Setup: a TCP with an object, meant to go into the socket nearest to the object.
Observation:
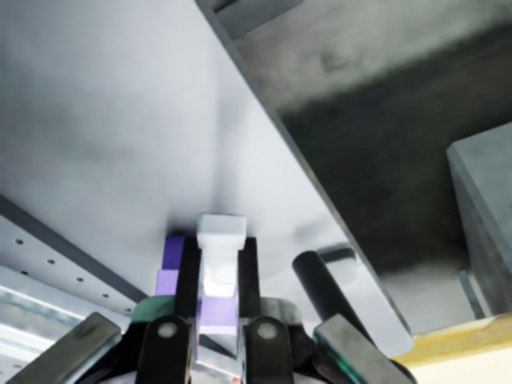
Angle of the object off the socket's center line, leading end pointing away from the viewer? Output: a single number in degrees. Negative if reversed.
9

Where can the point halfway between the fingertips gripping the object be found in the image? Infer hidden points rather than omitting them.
[220, 257]

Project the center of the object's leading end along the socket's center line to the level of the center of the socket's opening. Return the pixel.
[219, 289]

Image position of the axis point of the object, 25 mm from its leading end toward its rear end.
[220, 281]

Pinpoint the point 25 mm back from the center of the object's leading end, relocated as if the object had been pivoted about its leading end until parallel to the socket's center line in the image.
[221, 274]

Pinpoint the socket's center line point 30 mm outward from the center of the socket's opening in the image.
[217, 270]

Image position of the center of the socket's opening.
[215, 288]

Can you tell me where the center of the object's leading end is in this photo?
[219, 289]

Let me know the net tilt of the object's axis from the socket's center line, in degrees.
9°
